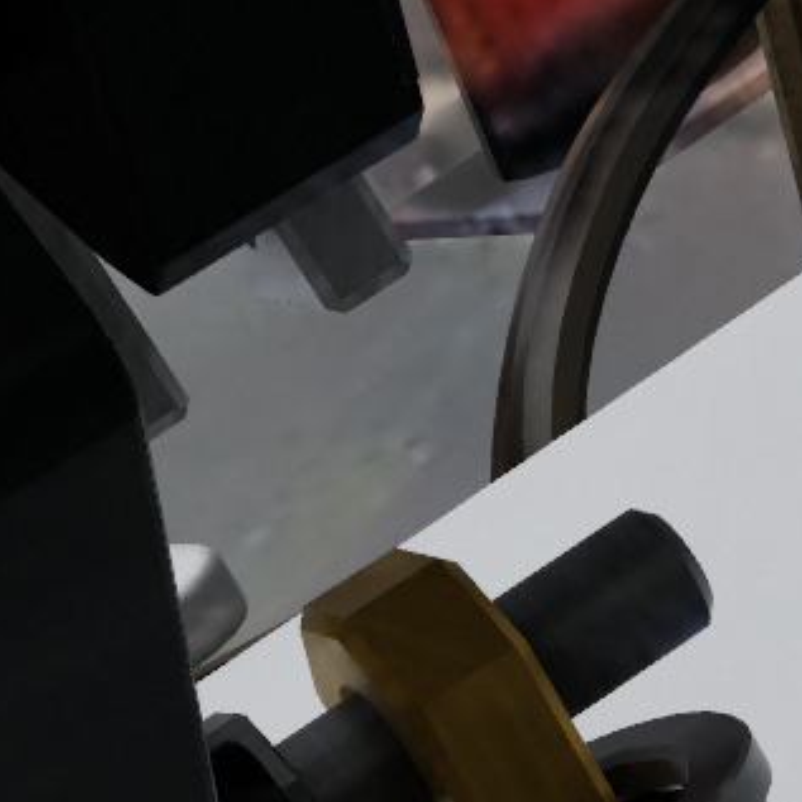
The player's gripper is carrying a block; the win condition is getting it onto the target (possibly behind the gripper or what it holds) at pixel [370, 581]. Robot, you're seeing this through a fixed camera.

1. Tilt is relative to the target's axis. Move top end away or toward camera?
toward
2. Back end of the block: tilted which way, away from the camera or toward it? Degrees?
Away from the camera, 5°
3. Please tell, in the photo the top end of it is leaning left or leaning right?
left
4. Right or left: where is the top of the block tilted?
left
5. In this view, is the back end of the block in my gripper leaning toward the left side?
Yes
